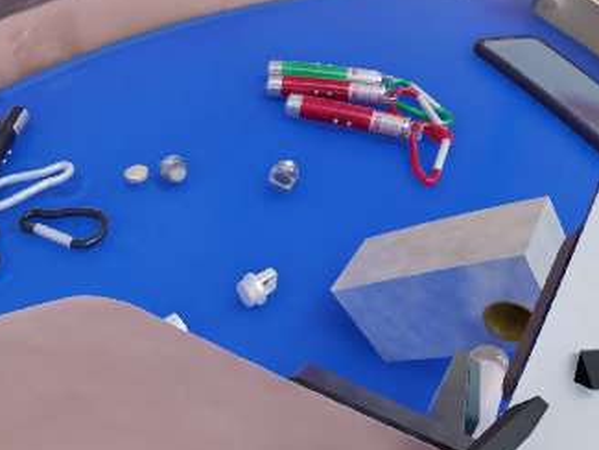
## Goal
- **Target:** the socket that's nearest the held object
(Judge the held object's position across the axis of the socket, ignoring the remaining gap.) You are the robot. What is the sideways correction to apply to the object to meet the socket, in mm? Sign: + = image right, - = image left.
+2.2 mm
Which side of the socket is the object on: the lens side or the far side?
the far side
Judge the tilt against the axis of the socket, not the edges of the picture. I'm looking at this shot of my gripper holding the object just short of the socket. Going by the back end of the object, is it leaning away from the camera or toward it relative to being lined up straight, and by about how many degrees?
Toward the camera, 12°
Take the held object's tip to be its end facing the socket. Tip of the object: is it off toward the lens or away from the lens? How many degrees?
Away from the lens, 12°
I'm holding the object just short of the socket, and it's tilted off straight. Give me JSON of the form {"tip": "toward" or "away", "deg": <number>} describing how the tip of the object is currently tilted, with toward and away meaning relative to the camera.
{"tip": "away", "deg": 12}
